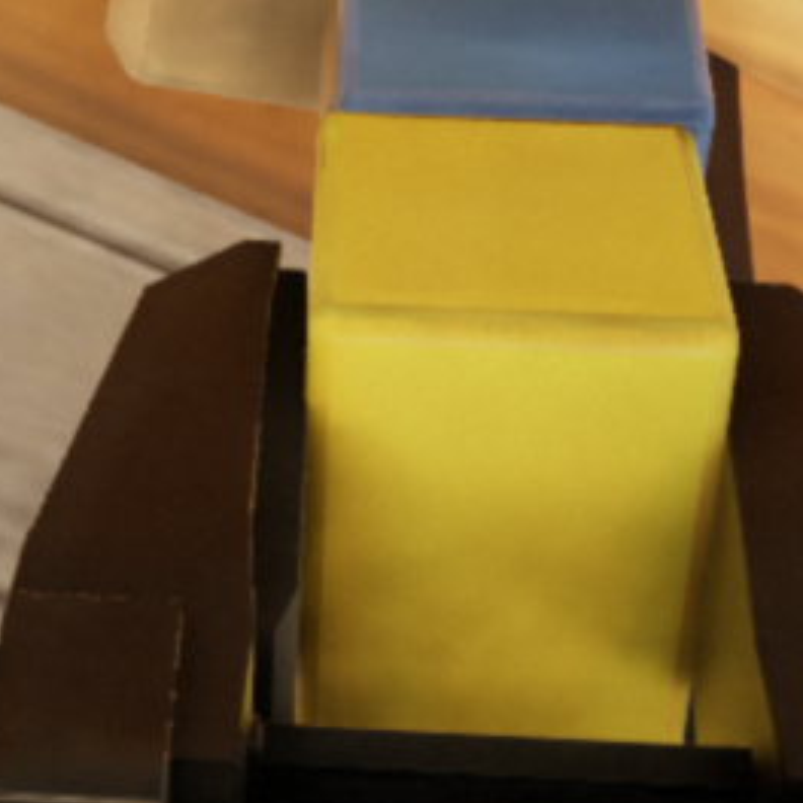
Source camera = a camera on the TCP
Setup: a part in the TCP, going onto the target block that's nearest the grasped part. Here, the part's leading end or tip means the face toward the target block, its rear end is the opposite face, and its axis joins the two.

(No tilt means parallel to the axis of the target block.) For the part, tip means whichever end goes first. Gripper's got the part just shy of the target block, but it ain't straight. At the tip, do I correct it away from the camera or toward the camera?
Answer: Toward
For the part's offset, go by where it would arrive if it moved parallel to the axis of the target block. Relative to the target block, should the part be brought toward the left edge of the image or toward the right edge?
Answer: It should be brought toward the right edge.
